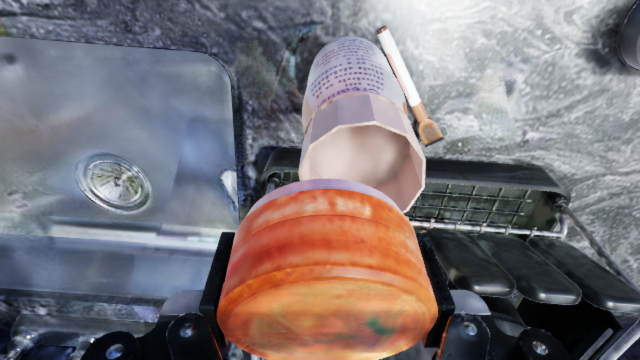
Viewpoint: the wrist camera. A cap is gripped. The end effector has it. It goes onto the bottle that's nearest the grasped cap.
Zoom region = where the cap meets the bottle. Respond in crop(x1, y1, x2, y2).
crop(140, 0, 500, 360)
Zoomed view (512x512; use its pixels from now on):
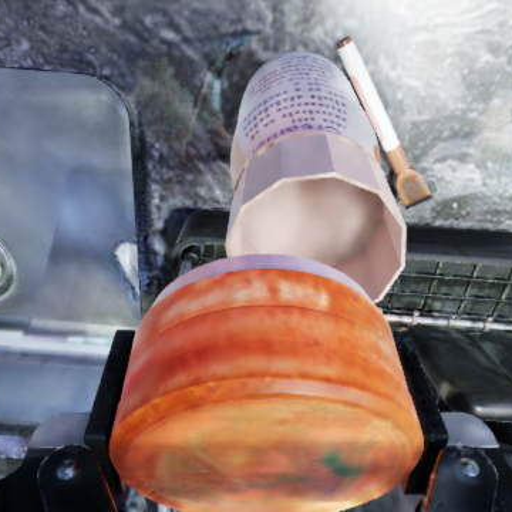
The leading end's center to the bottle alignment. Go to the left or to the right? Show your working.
Leading end at [262, 335], bottle at [315, 255]
Gap along the axis ≈ 41.6 mm
Pushed straight on, it lands at [265, 255]
Its miss has a component of 50.4 px to the left
Scale that way ≈ 2.8 px/mm
Offset = 50.4 / 2.8 = 18.0 mm
Answer: Right
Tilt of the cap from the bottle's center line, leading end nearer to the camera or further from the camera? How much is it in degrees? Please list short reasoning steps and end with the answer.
Leading end at [262, 335]
30 mm back along its center line: [265, 436]
If it were straight, that would be at [258, 424]
The difference has a component of 14.0 px further from the camera
At about 2.61 px/mm, that's 14.0 / 2.61 = 5.4 mm
Its back end leans asin(5.4 / 30) = 10° that way, so its leading end points nearer to the camera
Answer: 10° nearer
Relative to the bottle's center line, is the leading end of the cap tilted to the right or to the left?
Left
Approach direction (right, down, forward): [0.04, -0.56, 0.83]
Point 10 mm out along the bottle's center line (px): [317, 271]
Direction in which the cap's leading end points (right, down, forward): [-0.02, -0.70, 0.72]
